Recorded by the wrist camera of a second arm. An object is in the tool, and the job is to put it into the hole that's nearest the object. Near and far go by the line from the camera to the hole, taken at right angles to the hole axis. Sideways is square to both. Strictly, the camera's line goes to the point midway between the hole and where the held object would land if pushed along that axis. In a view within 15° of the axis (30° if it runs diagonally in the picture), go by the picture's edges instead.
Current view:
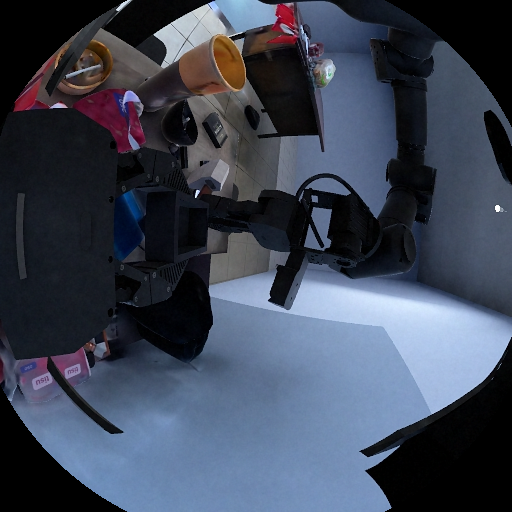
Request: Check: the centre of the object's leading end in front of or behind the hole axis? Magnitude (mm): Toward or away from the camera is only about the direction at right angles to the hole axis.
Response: Hard to tell from this view: somewhere between 4.0 mm in front and 11.0 mm behind. I'd look again from closer, or from another side.

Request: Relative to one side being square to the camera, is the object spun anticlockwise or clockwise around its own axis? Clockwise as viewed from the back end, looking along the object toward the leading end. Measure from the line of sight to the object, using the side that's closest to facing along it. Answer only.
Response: clockwise

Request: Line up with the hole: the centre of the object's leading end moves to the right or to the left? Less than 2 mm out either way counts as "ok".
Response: ok

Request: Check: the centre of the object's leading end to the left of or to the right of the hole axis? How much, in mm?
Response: left, 0.2 mm

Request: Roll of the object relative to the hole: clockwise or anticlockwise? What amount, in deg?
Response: Unclear from this view: probably between 5.0° clockwise and 29.0° anticlockwise. A closer look or another angle would help.
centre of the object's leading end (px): [209, 187]
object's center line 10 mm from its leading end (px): [206, 191]
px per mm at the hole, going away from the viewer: 0.3
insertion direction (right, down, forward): [0.24, -0.91, 0.34]
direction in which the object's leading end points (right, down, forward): [0.35, -0.89, 0.28]
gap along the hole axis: 7.7 mm
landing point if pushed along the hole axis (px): [210, 184]
